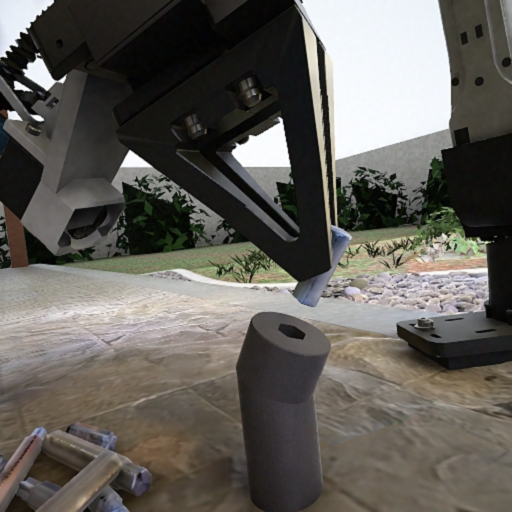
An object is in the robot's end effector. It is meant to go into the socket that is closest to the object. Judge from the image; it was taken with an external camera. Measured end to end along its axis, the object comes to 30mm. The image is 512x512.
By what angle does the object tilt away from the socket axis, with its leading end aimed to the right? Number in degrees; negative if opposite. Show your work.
Leading end at (304, 299)
20 mm back along its center line: (327, 254)
If it were straight, that would be at (321, 251)
The difference has a component of 6.5 px to the right
At about 2.76 px/mm, that's 6.5 / 2.76 = 2.4 mm
Its tail end leans asin(2.4 / 20) = 7° that way, so its leading end points to the left
So: -7
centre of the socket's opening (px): (291, 331)
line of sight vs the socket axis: 67°
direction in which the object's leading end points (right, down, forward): [-0.39, 0.86, 0.32]
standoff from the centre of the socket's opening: 14.0 mm
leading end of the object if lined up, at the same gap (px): (303, 299)
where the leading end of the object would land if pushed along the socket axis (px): (292, 332)
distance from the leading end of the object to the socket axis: 0.6 mm
